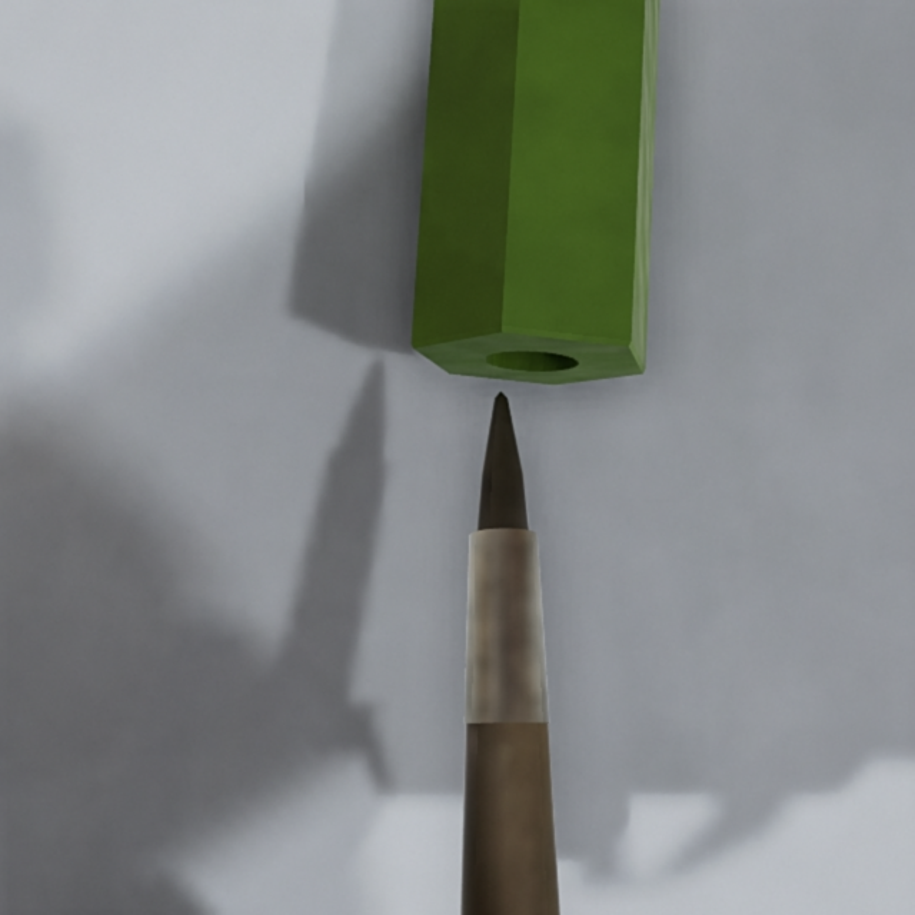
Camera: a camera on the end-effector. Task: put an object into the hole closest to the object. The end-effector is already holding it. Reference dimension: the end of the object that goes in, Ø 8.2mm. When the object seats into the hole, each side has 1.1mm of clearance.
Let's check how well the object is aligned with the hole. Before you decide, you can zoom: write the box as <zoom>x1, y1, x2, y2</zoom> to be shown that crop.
<zoom>310, 300, 670, 660</zoom>
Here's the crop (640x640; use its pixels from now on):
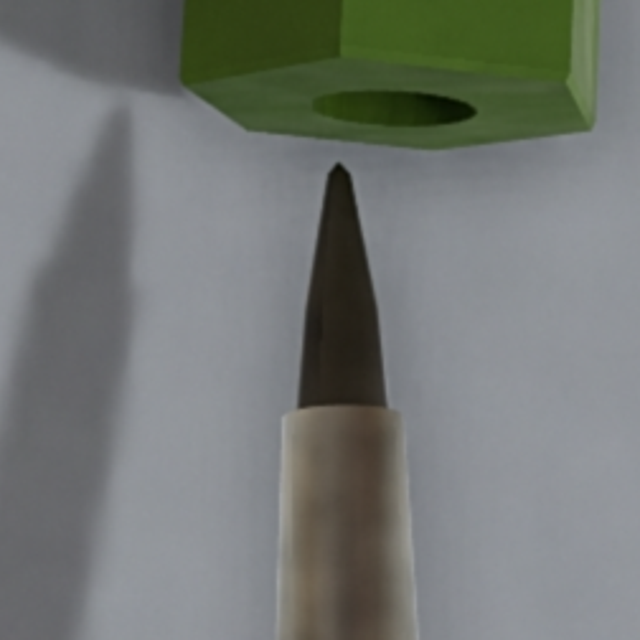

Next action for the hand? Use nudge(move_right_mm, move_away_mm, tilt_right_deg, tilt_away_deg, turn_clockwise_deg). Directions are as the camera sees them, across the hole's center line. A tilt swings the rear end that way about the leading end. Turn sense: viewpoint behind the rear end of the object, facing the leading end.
nudge(3.3, -3.5, -4, 9, 0)

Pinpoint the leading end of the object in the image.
(338, 160)

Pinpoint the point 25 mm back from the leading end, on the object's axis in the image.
(345, 550)

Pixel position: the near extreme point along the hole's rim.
(395, 90)

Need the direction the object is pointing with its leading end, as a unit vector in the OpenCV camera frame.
[-0.01, -0.96, 0.27]

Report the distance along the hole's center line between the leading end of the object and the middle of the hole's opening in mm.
3 mm

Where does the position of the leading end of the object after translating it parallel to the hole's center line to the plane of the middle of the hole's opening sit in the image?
(340, 118)

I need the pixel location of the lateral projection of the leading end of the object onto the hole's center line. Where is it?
(390, 152)

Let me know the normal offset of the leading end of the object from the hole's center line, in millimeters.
5 mm
